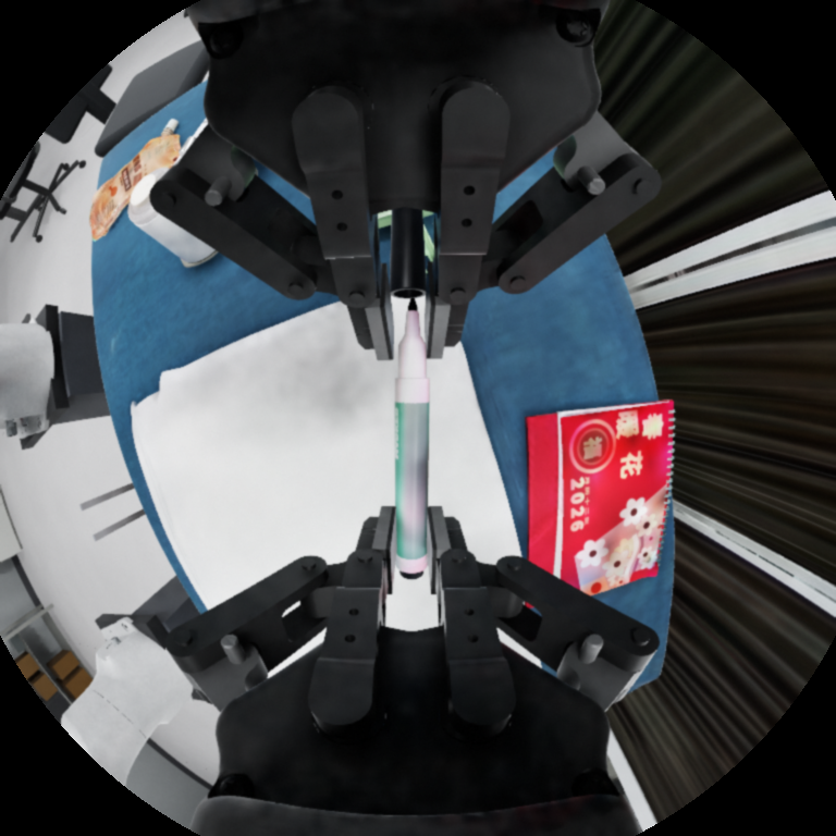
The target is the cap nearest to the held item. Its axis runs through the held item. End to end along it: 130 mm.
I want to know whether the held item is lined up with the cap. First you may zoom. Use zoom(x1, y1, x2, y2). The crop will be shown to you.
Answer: zoom(350, 260, 460, 370)
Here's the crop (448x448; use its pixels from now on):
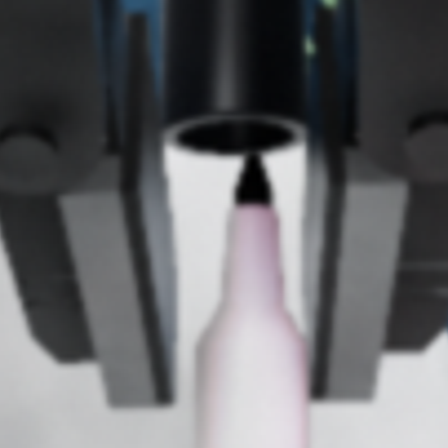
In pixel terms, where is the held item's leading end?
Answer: (253, 154)
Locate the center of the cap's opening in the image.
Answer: (235, 137)
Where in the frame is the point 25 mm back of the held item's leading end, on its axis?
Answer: (251, 391)
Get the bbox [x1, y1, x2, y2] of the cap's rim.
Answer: [176, 119, 295, 153]
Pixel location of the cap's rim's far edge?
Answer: (236, 153)
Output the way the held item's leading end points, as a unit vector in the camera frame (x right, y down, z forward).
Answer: [0.01, -0.99, -0.14]
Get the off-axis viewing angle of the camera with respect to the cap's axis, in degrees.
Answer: 73.1°
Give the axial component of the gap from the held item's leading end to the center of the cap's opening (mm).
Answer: 2.0 mm
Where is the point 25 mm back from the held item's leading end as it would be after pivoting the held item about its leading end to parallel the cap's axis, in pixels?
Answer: (258, 390)
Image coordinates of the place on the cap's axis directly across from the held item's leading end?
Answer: (236, 155)
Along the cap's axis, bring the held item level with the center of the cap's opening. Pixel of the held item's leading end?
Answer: (253, 137)
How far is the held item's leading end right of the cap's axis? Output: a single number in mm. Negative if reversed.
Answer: +1.8
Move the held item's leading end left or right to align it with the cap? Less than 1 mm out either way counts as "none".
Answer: Left
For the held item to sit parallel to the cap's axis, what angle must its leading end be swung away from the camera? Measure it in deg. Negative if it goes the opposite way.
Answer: +3.3
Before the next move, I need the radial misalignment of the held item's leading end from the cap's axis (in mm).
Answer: 1.8 mm
